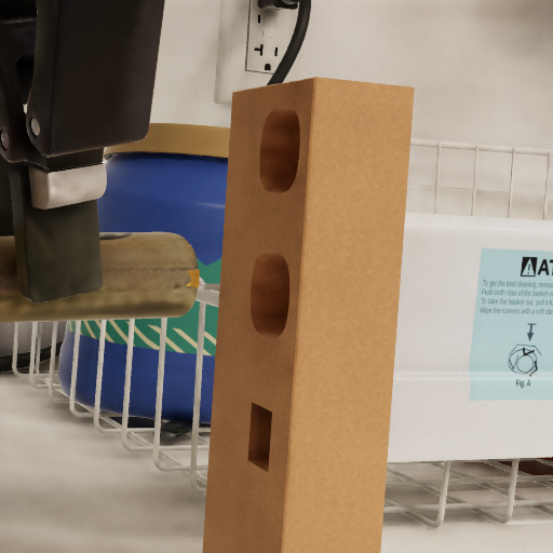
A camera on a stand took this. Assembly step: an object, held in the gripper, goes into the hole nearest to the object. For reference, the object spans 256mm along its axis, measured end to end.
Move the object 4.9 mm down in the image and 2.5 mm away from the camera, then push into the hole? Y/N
No. Tilt the object's back end 3.8 degrees up in the image and 15.0 degrees away from the camera, pivoting on its leading end. Then make that move, and push it straight in.
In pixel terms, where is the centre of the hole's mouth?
(269, 294)
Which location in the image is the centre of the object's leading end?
(170, 274)
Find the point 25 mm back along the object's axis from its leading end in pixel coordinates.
(97, 276)
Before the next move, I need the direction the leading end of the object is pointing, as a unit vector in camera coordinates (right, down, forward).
[0.81, -0.03, 0.59]
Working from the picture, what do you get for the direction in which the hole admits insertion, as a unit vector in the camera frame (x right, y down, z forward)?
[0.93, 0.04, 0.36]
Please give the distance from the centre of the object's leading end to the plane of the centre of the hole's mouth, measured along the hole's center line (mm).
33.6
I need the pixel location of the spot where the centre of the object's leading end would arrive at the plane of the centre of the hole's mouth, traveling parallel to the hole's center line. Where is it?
(272, 279)
